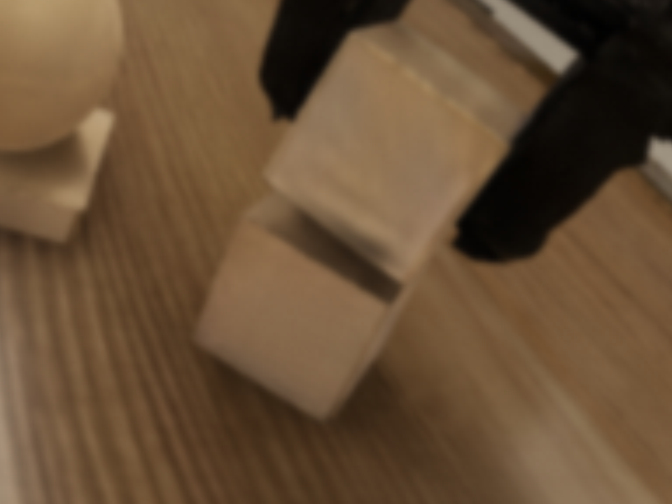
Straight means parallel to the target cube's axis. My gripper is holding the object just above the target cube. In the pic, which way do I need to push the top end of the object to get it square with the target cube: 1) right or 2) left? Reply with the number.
2

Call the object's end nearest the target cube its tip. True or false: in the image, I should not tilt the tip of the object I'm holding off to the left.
True

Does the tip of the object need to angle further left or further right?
Further right

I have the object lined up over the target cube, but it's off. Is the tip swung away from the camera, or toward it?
Toward the camera.

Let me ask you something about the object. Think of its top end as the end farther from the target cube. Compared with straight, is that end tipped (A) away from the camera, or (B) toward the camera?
A

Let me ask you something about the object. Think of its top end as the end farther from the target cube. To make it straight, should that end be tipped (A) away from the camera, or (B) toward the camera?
B
